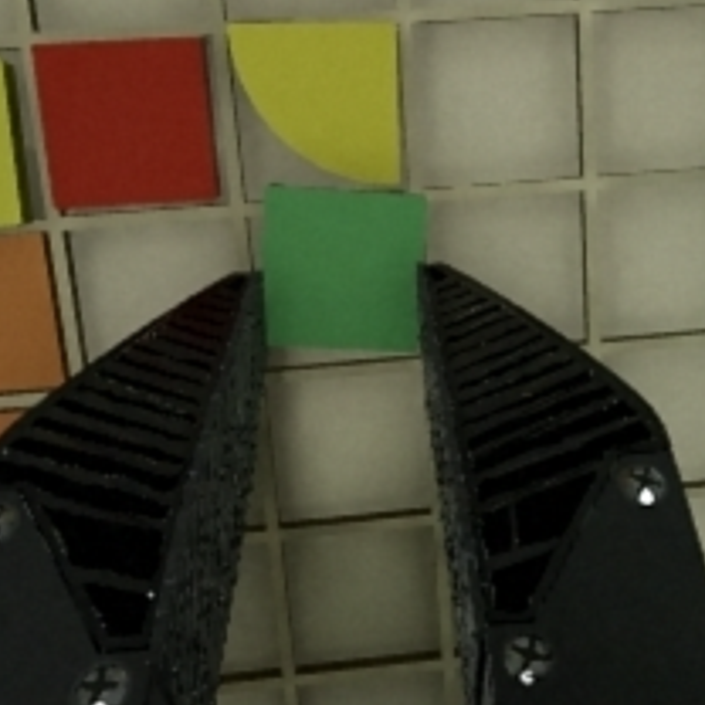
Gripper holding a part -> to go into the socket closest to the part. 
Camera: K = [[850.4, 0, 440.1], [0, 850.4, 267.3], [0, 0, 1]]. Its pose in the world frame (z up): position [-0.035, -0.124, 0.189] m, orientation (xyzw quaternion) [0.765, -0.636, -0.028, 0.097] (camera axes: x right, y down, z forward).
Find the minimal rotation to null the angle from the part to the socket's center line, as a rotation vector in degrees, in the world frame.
[1, -1, 0]
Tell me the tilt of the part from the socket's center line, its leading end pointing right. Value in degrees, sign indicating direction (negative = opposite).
1
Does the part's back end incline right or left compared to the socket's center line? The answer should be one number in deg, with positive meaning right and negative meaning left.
-1
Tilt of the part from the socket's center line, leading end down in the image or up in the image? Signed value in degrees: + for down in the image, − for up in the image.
1
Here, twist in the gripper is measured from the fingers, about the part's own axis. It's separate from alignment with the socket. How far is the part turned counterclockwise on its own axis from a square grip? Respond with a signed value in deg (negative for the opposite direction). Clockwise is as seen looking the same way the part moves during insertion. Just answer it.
-6
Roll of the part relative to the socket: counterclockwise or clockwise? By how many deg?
8° clockwise
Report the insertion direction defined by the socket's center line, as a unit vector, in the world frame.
[0.00, 0.00, -1.00]
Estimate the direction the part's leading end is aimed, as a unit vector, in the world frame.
[-0.02, -0.02, -1.00]
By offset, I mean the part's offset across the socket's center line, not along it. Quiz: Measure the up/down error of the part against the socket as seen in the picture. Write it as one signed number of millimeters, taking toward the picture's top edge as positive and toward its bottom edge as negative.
+4.3 mm
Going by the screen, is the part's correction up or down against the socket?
The correction is down on the screen.
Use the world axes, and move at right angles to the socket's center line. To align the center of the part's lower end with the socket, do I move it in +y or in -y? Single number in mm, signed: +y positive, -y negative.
0.8
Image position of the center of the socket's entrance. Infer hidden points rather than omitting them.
(335, 289)
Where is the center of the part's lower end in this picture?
(344, 266)
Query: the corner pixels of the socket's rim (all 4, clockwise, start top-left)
(244, 214), (411, 202), (422, 360), (261, 373)
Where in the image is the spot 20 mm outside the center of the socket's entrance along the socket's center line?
(330, 317)
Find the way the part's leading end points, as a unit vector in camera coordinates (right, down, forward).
[-0.06, -0.16, 0.99]
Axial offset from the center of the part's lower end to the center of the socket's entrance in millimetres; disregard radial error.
Can't tell exactly from nearly end-on: about 0 to 12 mm. A side view would help.
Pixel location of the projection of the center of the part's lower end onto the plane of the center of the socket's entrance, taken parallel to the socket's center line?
(344, 264)
